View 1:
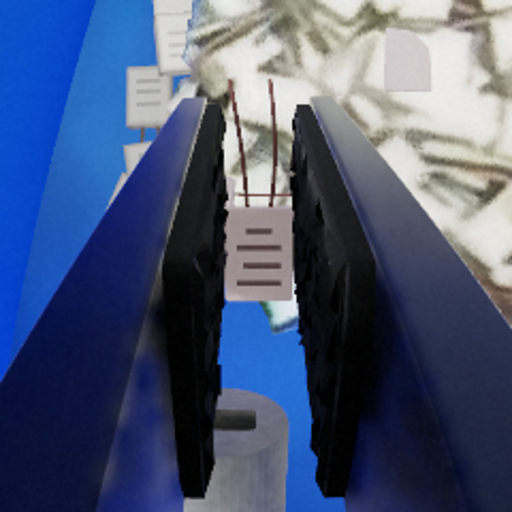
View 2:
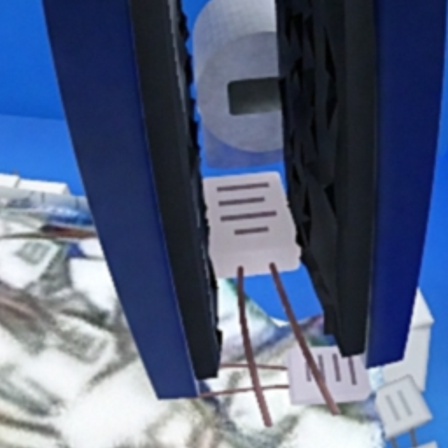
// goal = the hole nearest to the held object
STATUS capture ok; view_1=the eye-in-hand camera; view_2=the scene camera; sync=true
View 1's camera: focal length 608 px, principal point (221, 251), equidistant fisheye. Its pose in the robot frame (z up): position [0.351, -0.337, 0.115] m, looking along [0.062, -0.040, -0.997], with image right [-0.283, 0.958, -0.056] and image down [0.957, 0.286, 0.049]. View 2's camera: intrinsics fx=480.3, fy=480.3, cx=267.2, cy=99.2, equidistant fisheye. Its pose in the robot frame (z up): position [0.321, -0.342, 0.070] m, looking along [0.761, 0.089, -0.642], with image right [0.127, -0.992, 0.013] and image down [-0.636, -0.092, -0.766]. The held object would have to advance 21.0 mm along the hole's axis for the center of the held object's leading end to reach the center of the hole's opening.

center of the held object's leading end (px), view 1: (259, 298)
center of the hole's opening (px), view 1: (218, 419)
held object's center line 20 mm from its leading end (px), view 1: (258, 172)
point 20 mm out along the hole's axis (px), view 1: (216, 308)
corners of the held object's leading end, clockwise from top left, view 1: (226, 293), (291, 293), (292, 302), (224, 302)
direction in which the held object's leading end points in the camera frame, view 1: [0.02, 0.97, 0.23]
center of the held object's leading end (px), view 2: (240, 185)
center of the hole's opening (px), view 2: (264, 95)
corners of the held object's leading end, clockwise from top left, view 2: (200, 176), (278, 168), (278, 194), (203, 201)
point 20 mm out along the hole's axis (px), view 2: (287, 161)
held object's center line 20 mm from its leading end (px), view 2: (263, 301)
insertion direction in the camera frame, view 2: [-0.16, -0.46, 0.87]
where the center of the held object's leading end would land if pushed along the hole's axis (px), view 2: (227, 111)
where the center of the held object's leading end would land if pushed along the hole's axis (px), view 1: (257, 412)

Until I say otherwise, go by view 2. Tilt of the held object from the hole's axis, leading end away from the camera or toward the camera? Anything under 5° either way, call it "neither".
neither

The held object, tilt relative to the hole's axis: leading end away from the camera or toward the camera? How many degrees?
toward, 1°

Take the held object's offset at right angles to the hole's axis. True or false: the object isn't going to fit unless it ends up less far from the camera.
True

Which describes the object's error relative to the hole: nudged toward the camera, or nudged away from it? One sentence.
It's nudged away from the camera.

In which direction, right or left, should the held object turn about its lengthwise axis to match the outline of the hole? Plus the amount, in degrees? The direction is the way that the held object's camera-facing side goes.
left, 1°

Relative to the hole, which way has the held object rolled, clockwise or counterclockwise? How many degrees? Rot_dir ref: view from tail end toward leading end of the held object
clockwise, 1°

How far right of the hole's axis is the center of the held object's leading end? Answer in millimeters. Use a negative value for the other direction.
-7.0

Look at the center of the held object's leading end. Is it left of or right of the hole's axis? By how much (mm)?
left, 7.0 mm

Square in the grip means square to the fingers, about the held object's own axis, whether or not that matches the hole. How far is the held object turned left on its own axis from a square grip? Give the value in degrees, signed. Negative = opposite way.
-2
